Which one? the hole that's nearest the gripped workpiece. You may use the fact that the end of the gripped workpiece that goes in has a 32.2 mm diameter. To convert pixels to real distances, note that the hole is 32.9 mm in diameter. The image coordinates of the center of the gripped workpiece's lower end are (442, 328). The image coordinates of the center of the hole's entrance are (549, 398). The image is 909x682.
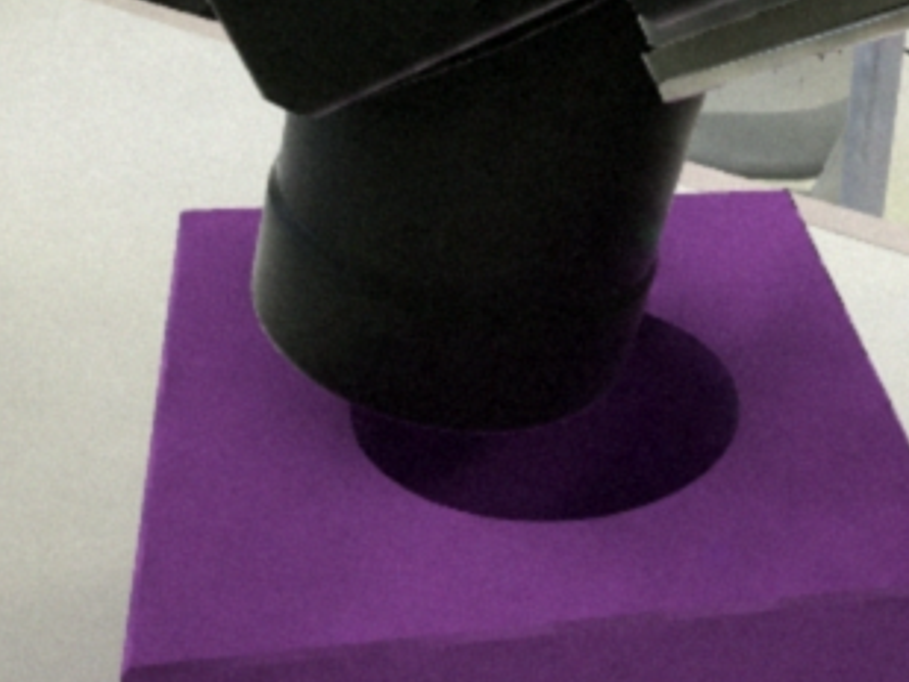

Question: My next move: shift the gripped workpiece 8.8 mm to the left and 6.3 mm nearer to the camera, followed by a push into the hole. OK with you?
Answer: Not yet. That move goes the wrong way. Swing the gripped workpiece's back end 13° to the left, pivoting on its leading end. Shift the gripped workpiece 8.8 mm to the right and 6.3 mm nearer to the camera. Then push it straight in.
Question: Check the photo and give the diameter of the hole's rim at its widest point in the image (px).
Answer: 390
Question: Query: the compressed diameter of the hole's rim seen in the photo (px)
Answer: 224
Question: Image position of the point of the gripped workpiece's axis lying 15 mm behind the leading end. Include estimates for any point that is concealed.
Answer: (478, 180)
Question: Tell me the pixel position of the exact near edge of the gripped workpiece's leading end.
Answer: (439, 441)
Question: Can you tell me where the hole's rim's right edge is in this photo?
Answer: (740, 394)
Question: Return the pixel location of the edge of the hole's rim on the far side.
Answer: (542, 297)
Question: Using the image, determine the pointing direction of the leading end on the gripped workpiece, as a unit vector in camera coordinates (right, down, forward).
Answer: [-0.33, 0.80, 0.51]
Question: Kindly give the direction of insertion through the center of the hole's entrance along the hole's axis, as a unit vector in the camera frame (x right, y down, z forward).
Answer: [-0.11, 0.83, 0.55]
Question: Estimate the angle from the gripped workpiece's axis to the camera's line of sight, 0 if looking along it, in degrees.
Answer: 56
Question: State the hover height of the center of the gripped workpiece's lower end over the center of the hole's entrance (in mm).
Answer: 3.2
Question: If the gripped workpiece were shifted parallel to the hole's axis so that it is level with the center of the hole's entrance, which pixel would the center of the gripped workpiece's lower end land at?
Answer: (444, 359)
